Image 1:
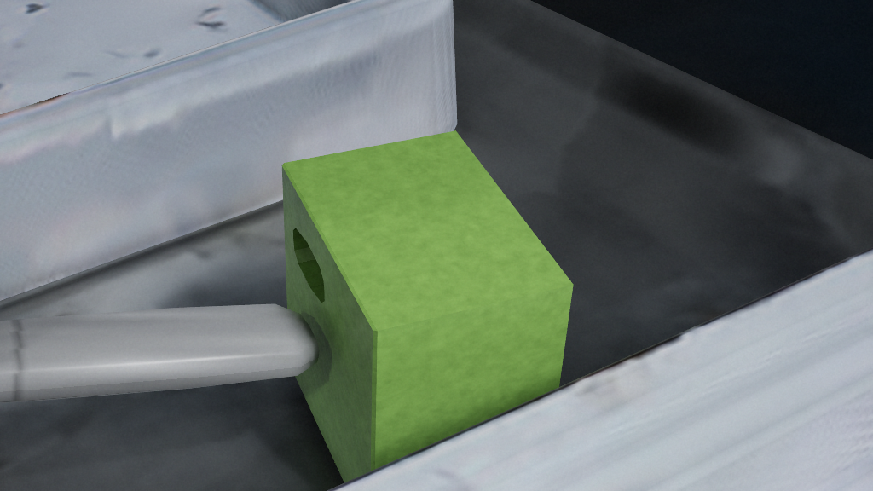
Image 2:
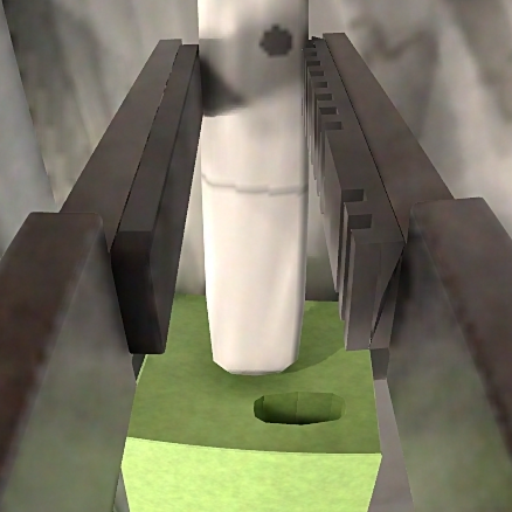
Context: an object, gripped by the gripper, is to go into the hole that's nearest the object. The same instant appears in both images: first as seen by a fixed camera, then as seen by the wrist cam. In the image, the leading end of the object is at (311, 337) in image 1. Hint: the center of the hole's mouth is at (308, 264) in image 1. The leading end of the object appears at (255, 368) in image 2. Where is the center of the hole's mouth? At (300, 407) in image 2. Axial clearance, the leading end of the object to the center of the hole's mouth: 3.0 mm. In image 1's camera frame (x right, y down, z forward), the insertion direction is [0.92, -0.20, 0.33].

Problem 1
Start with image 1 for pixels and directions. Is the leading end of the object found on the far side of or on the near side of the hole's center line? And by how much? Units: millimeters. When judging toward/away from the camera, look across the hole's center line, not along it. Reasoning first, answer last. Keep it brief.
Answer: Image 1: leading end at (311, 337), hole at (308, 264)
Image 2: leading end at (255, 368), hole at (300, 407)
Let g be the gap along the axis, d the offset away from image 1's camera, and s the offset downward in image 1
s ≈ 14.7 mm
In image 1 it looks 2.4 mm out along the axis: 0.97 g + 0.23 d - 0.01 s = 2.4
In image 2 it looks -11.4 mm across the axis (right is positive): 0.72 d - 0.7 s = -11.4
Solving: g = 3.0 mm, d = -1.5 mm
So: 1.5 mm to the near side

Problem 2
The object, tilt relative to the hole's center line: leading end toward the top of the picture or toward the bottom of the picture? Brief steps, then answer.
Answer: Leading end at (311, 337)
50 mm back along its center line: (60, 355)
If it were straight, that would be at (62, 396)
The difference has a component of 40.3 px toward the top of the picture
At about 5.29 px/mm, that's 40.3 / 5.29 = 7.6 mm
Its back end leans asin(7.6 / 50) = 9° that way, so its leading end points toward the bottom of the picture
So: Down

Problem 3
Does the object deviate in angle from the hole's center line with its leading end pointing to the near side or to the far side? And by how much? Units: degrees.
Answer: 8° to the far side
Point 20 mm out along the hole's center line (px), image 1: (213, 285)
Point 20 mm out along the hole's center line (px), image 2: (306, 343)
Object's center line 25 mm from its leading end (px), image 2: (256, 299)
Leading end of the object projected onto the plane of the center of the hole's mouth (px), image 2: (255, 376)
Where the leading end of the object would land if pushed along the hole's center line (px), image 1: (325, 334)

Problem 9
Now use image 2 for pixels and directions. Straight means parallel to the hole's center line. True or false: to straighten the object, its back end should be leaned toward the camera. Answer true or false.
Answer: false

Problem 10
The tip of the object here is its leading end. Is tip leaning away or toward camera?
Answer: away
